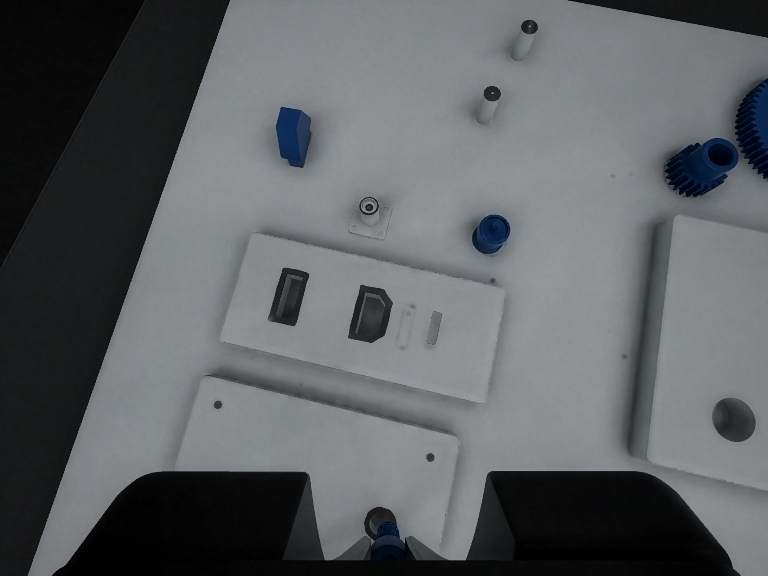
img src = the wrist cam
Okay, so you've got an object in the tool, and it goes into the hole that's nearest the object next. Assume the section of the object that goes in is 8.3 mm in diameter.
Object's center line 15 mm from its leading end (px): [388, 549]
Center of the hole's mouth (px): [380, 524]
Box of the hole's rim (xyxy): [369, 512, 391, 536]
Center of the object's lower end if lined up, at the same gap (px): [380, 533]

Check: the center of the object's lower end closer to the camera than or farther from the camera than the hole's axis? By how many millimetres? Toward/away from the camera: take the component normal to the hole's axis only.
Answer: 0 mm
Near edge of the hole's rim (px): [380, 512]
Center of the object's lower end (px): [388, 532]

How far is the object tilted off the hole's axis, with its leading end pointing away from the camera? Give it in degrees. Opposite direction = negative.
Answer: -0.5
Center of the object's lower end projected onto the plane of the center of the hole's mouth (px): [388, 523]
